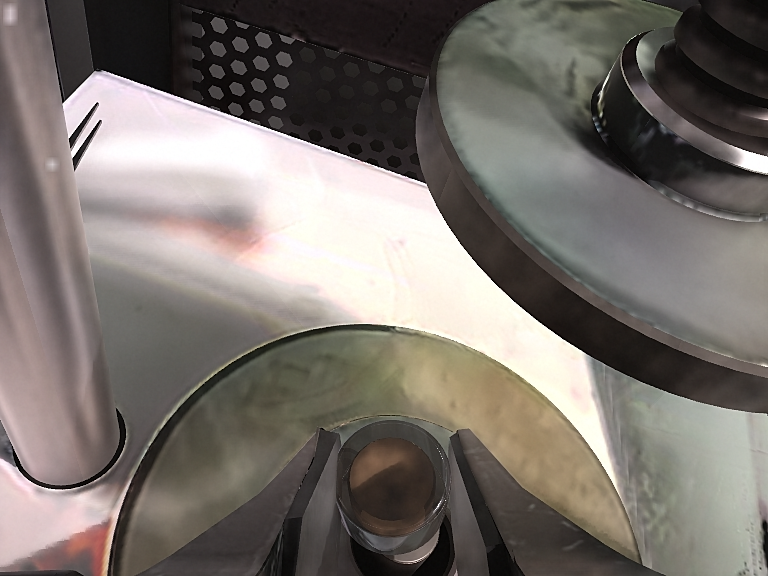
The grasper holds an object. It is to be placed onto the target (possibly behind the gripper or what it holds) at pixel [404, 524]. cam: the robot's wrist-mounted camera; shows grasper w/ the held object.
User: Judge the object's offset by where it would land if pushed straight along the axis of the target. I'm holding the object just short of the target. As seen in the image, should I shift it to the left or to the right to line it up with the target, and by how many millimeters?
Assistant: To the right, 6.9 mm
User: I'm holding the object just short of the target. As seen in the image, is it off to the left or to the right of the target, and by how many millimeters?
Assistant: To the left, 6.9 mm
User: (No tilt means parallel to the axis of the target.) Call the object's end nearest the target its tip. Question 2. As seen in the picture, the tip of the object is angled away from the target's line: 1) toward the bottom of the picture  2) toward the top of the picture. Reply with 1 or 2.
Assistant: 2
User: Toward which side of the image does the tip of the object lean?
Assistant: Right
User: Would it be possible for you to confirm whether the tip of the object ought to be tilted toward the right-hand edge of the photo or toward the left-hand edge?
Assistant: It ought to be tilted toward the left-hand edge.
